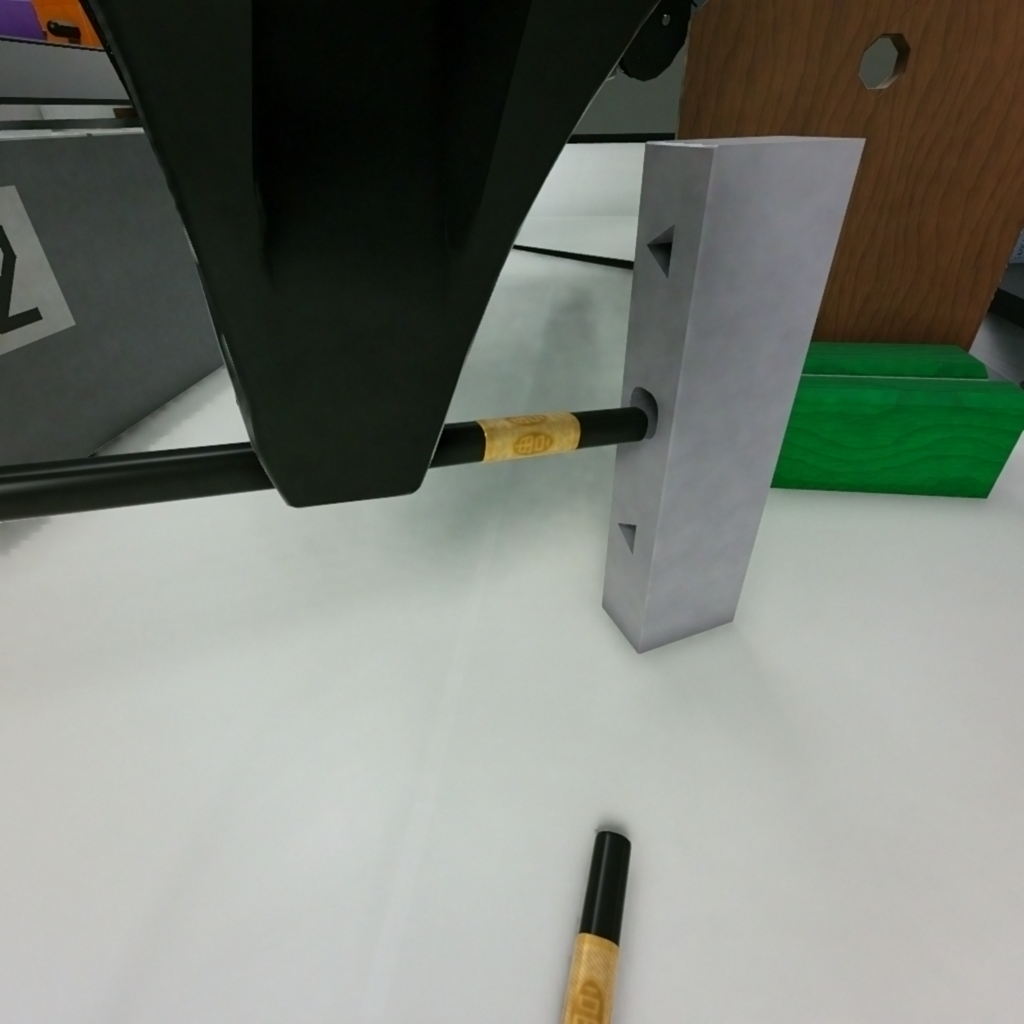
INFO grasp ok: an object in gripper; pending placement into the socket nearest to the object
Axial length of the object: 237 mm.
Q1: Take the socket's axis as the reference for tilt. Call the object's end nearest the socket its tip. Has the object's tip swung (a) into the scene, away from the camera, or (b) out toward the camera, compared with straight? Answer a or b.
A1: a
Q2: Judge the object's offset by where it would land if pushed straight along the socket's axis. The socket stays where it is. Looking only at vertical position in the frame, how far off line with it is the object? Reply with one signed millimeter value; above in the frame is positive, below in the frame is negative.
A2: -2.0 mm
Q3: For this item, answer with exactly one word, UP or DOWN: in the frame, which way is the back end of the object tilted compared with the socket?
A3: UP
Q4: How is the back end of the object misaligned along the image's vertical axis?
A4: Tilted up
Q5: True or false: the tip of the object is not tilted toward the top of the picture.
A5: True
